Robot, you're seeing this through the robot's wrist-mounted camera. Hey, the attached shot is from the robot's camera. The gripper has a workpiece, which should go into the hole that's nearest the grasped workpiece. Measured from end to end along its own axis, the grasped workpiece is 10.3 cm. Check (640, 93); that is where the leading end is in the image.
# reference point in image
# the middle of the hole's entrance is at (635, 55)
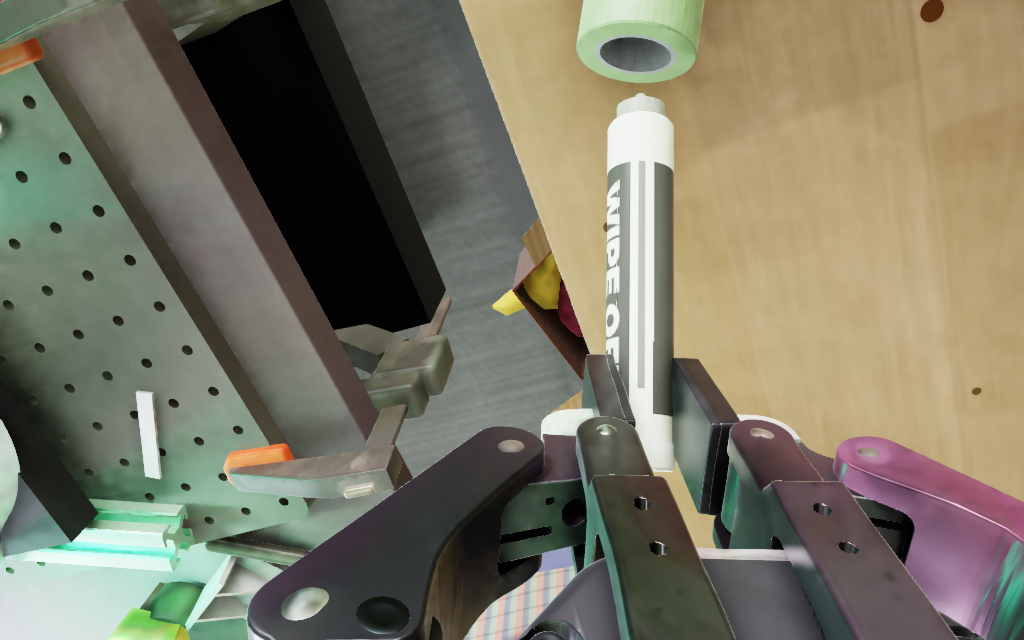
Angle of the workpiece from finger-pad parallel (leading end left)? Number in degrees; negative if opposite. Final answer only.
-0.7

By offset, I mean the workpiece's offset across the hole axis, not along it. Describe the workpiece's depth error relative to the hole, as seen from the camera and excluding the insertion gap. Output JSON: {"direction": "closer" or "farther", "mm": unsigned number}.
{"direction": "closer", "mm": 5.4}

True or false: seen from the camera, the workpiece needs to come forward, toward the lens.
False

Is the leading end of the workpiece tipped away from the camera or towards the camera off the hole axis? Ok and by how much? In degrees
4.5° away

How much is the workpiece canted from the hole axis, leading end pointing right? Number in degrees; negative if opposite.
-7.4

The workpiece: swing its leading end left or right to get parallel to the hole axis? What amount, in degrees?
7.4° right
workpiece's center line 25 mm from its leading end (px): (640, 178)
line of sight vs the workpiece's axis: 60.7°
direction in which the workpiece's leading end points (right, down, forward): [0.04, -0.98, 0.18]
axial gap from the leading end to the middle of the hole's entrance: 13.8 mm
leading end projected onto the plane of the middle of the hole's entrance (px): (647, 46)
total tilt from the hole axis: 8.7°
